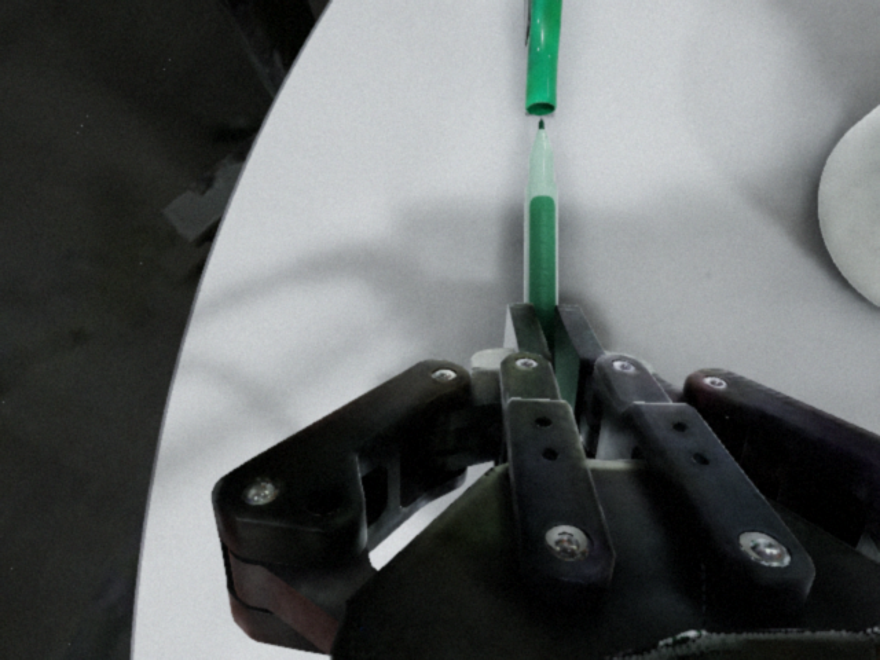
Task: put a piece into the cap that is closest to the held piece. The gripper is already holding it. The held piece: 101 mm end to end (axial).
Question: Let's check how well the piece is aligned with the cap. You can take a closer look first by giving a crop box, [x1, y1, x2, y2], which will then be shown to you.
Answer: [480, 50, 620, 190]
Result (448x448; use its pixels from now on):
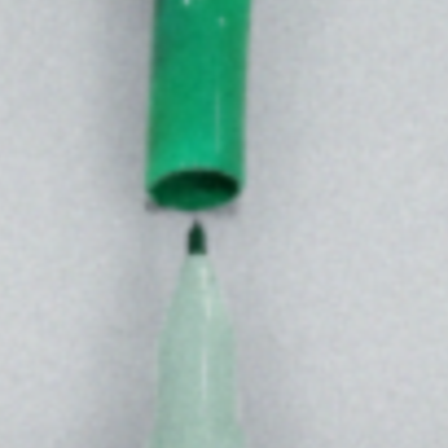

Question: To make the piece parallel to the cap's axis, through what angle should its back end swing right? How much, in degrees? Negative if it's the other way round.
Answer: -1

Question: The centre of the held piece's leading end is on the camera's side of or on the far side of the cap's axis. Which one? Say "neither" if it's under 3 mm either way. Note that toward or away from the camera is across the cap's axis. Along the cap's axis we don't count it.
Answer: neither

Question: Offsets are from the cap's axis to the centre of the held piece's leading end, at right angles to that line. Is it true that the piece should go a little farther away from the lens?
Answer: Yes

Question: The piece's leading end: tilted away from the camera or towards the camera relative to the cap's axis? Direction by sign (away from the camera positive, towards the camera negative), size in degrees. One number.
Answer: 8

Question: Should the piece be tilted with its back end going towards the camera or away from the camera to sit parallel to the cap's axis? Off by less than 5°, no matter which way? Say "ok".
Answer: Away
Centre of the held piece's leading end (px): (196, 217)
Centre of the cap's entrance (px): (194, 189)
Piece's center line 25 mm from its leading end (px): (196, 442)
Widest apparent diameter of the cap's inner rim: 87 px
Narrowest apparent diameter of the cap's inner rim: 39 px
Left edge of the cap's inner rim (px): (150, 192)
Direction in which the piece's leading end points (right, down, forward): [0.04, -0.98, 0.21]
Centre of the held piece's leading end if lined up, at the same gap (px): (194, 225)
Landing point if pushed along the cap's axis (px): (196, 181)
